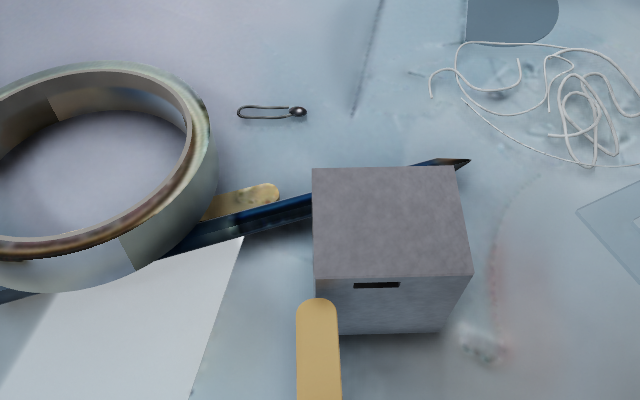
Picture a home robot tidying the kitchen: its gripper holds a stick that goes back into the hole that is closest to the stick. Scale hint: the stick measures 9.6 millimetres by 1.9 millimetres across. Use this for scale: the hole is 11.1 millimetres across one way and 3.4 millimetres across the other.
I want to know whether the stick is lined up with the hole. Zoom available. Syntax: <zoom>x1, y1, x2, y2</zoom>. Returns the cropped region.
<zoom>190, 110, 480, 400</zoom>
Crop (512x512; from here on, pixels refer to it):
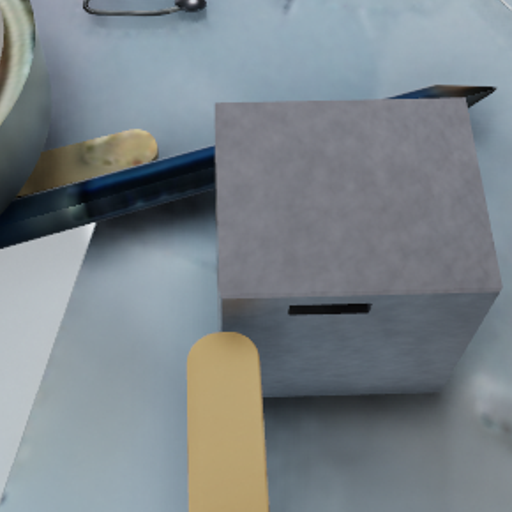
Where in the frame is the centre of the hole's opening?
(329, 309)
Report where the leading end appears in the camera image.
(222, 334)
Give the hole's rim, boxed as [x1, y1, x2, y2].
[287, 303, 372, 315]
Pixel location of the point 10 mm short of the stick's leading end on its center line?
(225, 404)
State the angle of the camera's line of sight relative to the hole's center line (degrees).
67
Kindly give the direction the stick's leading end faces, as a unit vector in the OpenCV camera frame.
[-0.04, -0.79, 0.62]
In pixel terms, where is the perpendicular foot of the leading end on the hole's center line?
(331, 324)
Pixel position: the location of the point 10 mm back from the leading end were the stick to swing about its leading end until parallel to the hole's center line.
(224, 407)
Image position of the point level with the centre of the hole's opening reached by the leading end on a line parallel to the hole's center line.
(222, 319)
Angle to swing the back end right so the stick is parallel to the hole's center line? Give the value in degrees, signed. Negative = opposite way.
-1
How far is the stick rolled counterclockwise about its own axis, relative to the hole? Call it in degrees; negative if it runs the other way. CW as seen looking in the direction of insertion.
+7
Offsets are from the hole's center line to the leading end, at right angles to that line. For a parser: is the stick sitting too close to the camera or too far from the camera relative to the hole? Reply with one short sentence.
It is too far from the camera.
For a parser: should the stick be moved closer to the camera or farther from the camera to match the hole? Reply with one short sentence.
It should be moved closer to the camera.
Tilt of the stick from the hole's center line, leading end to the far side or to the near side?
Far side
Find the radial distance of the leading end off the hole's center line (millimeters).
14.7
